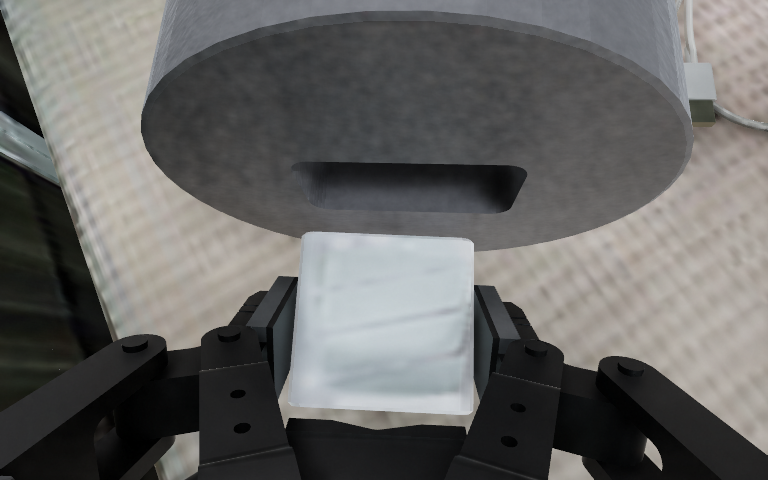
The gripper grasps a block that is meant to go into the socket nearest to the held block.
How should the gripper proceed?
Tilt the block's tail end 3 degrees toward the viewer, pivoting on its leading end. Twist it 4 degrees anticlockwise, as seen from its tail end. Move the block 5 mm to the right and 31 mm toward the viewer. Then slide it straight in.
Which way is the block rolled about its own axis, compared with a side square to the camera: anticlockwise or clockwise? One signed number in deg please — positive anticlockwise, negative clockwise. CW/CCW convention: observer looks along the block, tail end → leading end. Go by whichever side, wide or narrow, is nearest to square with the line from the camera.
1
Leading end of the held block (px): (387, 243)
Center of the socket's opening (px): (407, 190)
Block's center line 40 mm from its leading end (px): (381, 372)
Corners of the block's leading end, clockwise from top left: (299, 229), (476, 236), (462, 255), (313, 249)
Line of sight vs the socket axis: 68 degrees
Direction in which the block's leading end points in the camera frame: [0.05, -0.97, 0.23]
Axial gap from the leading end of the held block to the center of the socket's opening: 6 mm
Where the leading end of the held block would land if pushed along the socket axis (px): (388, 225)
